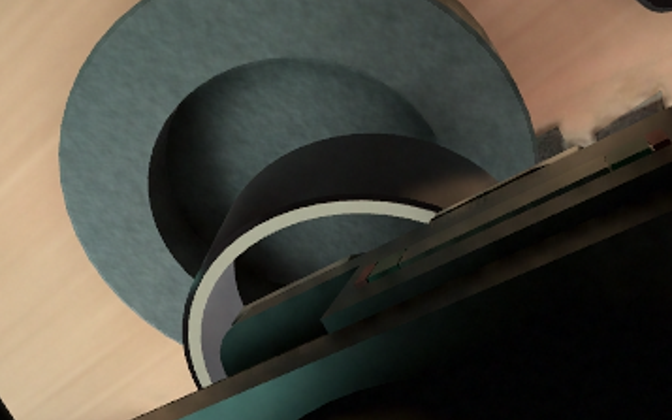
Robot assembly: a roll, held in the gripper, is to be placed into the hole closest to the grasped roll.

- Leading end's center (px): (375, 279)
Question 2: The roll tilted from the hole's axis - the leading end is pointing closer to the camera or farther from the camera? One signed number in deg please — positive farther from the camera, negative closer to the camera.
0
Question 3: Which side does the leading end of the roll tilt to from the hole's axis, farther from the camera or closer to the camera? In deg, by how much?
0°
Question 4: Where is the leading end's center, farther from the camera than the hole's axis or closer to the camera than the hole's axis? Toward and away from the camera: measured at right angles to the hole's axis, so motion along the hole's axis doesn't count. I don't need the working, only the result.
Farther
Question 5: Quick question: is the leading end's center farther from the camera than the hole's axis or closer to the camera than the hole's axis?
Farther
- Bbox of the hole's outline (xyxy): [148, 57, 451, 321]
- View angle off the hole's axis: 31°
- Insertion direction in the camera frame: [0.01, -0.48, 0.88]
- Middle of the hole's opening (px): (300, 204)
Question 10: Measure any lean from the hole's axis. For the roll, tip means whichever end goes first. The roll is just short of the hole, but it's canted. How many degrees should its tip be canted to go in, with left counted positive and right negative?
+4°
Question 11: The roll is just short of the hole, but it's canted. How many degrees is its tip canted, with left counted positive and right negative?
-4°
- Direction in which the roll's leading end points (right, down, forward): [0.07, -0.47, 0.88]
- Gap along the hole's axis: 18.8 mm
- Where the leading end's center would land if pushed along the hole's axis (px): (375, 240)
